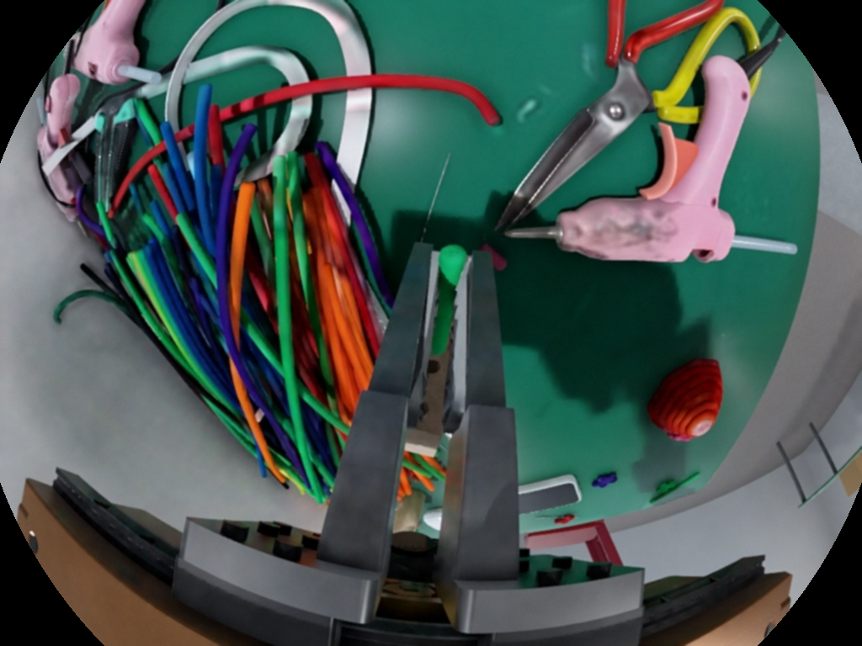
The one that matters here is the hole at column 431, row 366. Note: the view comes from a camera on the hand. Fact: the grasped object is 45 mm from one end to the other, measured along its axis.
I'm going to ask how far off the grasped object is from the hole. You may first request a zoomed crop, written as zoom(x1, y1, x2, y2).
zoom(330, 290, 490, 450)
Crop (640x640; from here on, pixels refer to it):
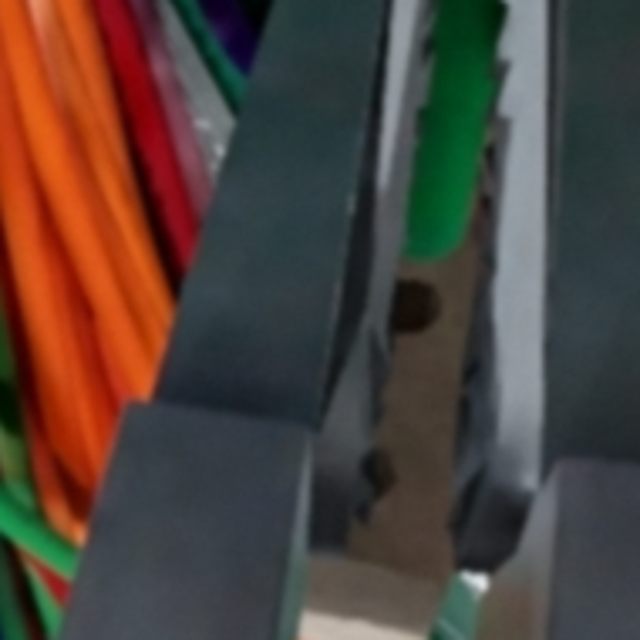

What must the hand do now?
Tilt the grasped object's tail end 5.1° away from the viewer, pivoting on its leading end. Move the grasped object 9 mm away from the viewer. Then guide it straight in.

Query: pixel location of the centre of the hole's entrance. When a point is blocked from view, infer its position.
(408, 305)

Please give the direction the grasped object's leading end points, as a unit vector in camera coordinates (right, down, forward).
[-0.07, 0.55, 0.83]

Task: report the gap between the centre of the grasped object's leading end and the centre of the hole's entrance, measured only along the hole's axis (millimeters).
27 mm

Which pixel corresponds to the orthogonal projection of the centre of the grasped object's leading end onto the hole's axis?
(438, 152)

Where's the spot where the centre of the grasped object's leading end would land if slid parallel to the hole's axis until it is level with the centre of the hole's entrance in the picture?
(395, 381)
